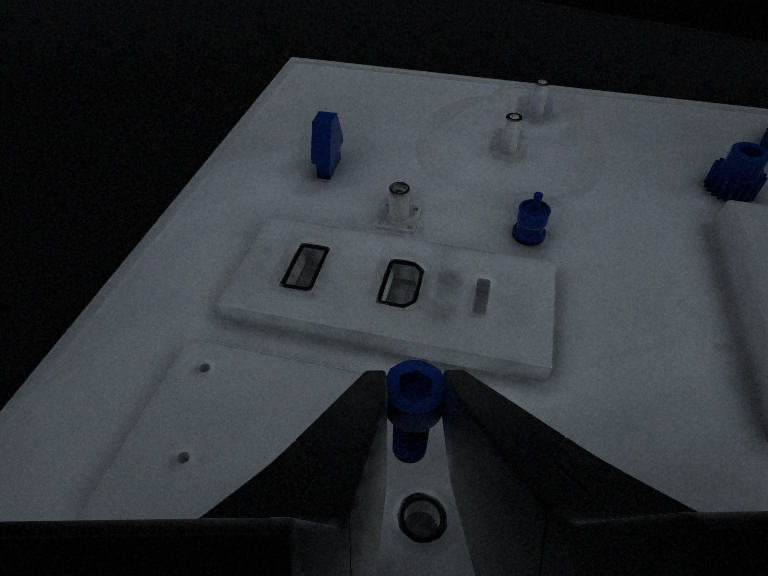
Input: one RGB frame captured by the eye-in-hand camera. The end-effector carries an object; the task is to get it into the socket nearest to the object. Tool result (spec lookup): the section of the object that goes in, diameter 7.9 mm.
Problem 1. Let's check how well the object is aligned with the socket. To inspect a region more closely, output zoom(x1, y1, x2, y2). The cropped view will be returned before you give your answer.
zoom(280, 346, 510, 576)
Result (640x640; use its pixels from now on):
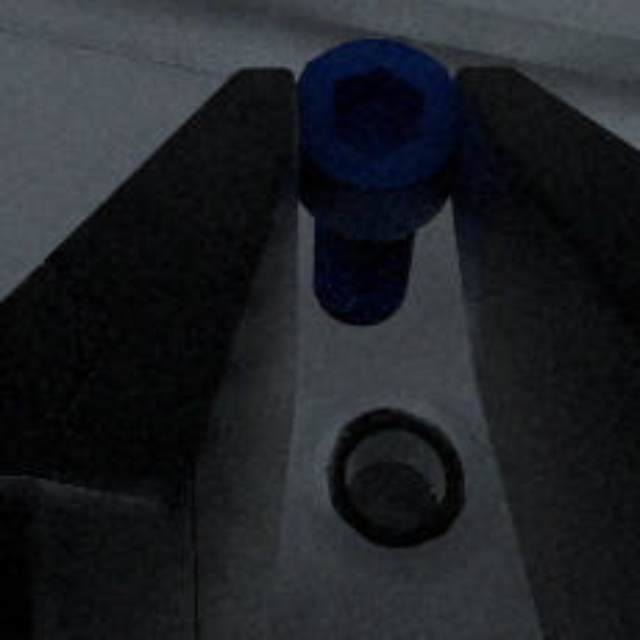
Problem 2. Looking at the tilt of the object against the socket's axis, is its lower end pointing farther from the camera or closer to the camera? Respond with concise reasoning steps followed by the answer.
If it were straight, the object would be seen about 26° from end-on
It's seen about 25° from end-on
Its back end leans 26 - 25 = 1° closer to the camera, so its lower end points farther from the camera
Answer: Farther
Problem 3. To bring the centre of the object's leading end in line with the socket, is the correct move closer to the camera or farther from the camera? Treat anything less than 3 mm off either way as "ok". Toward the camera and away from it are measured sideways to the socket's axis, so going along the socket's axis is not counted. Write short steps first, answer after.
Lower end at (360, 283), socket at (395, 476)
Gap along the axis ≈ 24.1 mm
Pushed straight in, it lands at (351, 399)
Its miss has a component of 70.4 px farther from the camera
Scale that way ≈ 10.63 px/mm
Offset = 70.4 / 10.63 = 6.6 mm
Answer: Closer
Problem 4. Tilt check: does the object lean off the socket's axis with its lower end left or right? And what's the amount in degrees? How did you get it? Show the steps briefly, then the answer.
Lower end at (360, 283)
20 mm back along its center line: (371, 165)
If it were straight, that would be at (369, 158)
The difference has a component of 2.9 px right
At about 13.54 px/mm, that's 2.9 / 13.54 = 0.2 mm
Its back end leans asin(0.2 / 20) = 1° that way, so its lower end points left
Answer: Left, 1°
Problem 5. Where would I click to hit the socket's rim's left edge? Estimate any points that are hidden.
(345, 469)
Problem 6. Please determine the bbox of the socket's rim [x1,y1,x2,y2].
[346, 426, 445, 528]
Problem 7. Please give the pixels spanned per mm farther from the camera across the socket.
11.0
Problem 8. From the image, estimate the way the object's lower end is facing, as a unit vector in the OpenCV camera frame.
[-0.01, 0.66, 0.75]
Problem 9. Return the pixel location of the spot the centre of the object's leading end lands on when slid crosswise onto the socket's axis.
(410, 367)
